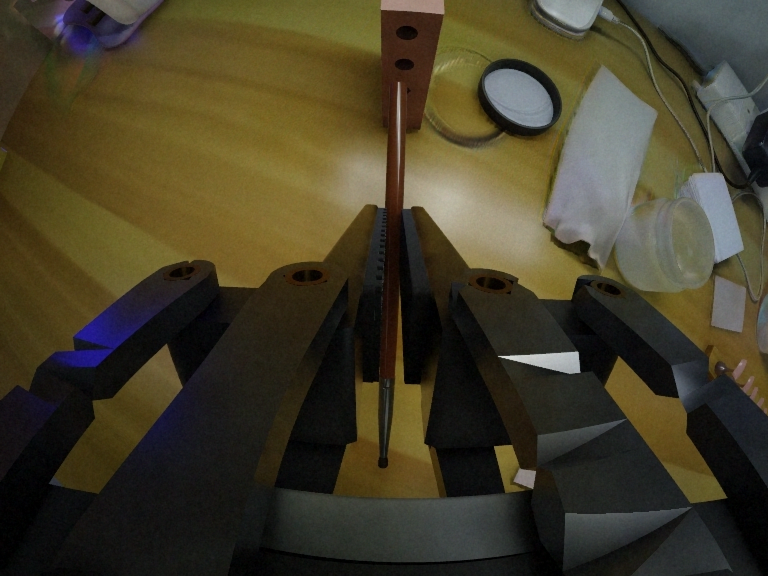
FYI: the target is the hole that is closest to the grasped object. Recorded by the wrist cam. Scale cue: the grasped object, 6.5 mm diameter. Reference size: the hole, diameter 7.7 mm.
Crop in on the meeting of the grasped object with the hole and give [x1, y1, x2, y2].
[340, 20, 450, 130]
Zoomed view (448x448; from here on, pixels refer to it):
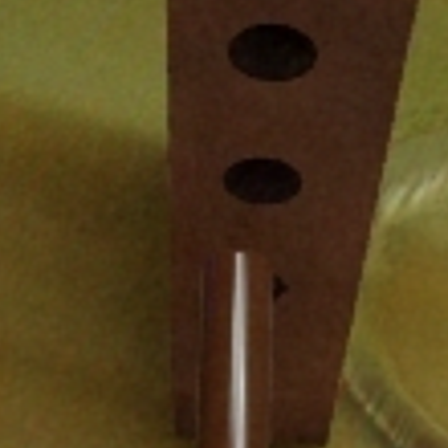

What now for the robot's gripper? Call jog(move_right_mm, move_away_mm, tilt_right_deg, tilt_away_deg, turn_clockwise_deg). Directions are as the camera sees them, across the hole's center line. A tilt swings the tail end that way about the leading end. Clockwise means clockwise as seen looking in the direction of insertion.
jog(1.9, 2.6, -1, -8, 0)

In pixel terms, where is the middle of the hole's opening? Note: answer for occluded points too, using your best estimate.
(262, 181)

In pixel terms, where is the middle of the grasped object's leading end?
(238, 261)

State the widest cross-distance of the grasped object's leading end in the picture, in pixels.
72 px

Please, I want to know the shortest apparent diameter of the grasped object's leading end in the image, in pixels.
32 px

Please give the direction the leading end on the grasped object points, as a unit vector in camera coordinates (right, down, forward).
[0.04, -0.99, -0.11]

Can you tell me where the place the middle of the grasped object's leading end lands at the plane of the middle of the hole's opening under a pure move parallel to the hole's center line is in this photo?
(243, 164)

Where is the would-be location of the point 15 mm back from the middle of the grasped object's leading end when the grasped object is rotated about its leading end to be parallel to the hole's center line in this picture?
(231, 394)
